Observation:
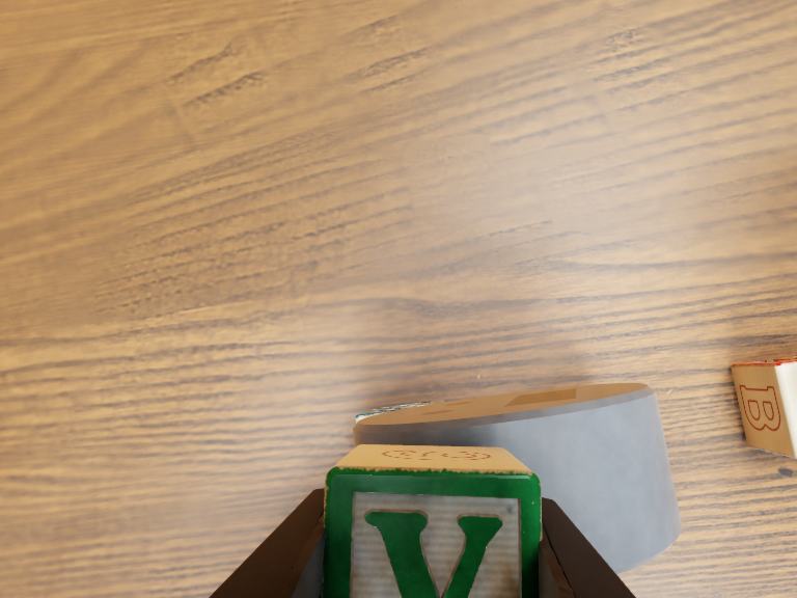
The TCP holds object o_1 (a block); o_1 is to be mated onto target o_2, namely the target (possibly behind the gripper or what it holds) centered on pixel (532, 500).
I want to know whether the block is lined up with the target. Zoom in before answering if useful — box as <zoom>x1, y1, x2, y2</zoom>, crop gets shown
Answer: <zoom>170, 138, 630, 598</zoom>
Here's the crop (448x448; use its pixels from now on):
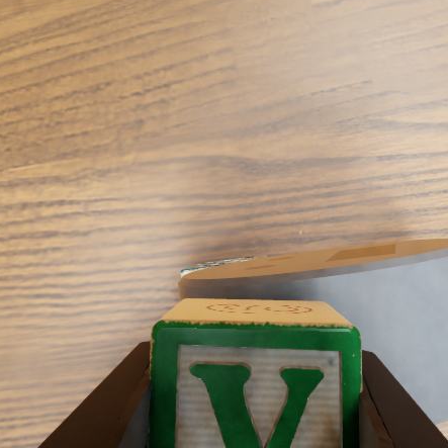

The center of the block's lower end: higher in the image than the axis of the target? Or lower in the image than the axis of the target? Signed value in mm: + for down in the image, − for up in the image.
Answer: 4.2

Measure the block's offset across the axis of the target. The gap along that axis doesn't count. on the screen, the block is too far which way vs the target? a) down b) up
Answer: a

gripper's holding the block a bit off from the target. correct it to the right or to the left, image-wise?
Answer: to the right

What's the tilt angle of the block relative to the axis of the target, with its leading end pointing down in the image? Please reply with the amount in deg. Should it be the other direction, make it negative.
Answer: 1

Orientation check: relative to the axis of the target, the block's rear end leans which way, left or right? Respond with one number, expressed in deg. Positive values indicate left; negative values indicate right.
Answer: -1

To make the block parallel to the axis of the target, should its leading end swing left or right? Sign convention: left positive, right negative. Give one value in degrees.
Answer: -1

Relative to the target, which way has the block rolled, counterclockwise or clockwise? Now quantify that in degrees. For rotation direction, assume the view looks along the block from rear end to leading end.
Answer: clockwise, 9 deg

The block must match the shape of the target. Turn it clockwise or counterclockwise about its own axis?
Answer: counterclockwise

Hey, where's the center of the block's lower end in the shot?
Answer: (253,379)

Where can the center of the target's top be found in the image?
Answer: (353,352)

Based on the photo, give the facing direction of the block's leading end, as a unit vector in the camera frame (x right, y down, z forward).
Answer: [0.05, 0.15, 0.99]

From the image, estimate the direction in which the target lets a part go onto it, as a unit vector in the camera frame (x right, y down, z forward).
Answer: [0.06, 0.13, 0.99]

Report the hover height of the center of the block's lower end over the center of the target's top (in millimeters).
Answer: 3.7 mm

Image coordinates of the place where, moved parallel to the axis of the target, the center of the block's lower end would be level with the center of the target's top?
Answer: (253,374)

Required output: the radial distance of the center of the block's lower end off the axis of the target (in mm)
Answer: 19.9 mm
